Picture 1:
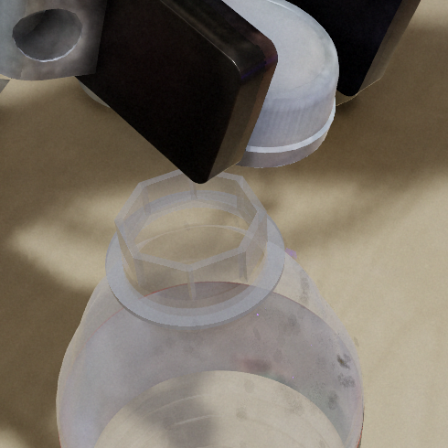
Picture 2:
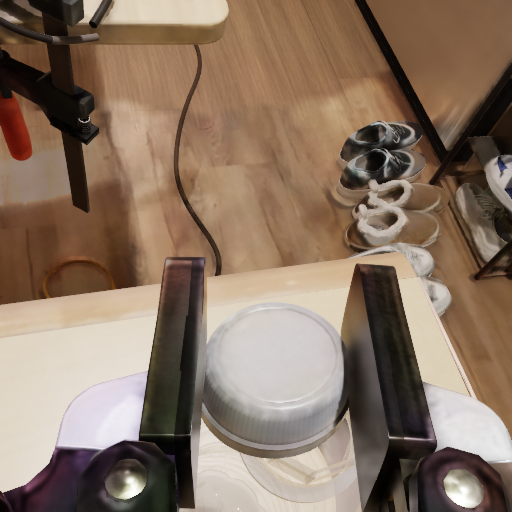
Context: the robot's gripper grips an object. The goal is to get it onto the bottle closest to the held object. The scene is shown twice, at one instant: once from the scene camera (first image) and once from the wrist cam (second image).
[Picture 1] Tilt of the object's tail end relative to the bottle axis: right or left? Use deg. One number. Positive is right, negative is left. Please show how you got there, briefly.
Bottom at (239, 99)
10 mm back along its center line: (255, 46)
If it were straight, that would be at (236, 43)
The difference has a component of 18.2 px right
At about 6.79 px/mm, that's 18.2 / 6.79 = 2.7 mm
Its tail end leans asin(2.7 / 10) = 16° that way, so its bottom points left
So: 16
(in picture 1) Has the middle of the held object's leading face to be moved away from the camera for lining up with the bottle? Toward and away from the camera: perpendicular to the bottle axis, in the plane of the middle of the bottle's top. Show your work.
Picture 1: bottom at (239, 99), bottle at (189, 214)
Picture 2: bottom at (273, 388), bottle at (315, 417)
Let g be the gap along the axis, d the offset away from picture 1's camera, and s the offset to the right in picture 1
s ≈ 9.4 mm
In picture 1 it looks 17.0 mm out along the axis: 0.73 g + 0.69 d - 0.03 s = 17.0
In picture 2 it looks -1.6 mm out along the axis: 0.4 g - 0.91 d + 0.02 s = -1.6
Solving: g = 15.4 mm, d = 8.7 mm
So: no
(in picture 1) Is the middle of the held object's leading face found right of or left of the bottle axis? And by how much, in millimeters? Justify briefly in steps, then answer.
Bottom at (239, 99), bottle at (189, 214)
Gap along the axis ≈ 15.5 mm
Pushed straight on, it lands at (242, 174)
Its miss has a component of 56.0 px right
Scale that way ≈ 5.98 px/mm
Offset = 56.0 / 5.98 = 9.4 mm
So: right, 9.4 mm
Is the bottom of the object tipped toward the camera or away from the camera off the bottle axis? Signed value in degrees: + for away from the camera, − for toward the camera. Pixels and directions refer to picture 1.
4
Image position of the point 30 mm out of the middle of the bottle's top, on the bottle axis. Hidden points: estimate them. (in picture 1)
(171, 56)
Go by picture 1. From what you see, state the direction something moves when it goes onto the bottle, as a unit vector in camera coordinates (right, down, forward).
[0.09, 0.64, 0.76]
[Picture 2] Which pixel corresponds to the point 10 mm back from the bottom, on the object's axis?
(276, 356)
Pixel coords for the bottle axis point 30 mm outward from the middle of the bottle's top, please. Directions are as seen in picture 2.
(362, 366)
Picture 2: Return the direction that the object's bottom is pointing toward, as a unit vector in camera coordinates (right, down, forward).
[-0.05, 0.72, 0.69]
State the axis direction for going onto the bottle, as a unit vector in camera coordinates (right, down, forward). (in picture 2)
[-0.19, 0.53, 0.83]
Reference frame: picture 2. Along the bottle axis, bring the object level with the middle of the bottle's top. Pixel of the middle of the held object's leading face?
(257, 412)
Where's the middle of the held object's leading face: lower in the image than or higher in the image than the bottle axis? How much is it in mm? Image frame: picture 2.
higher, 0.4 mm
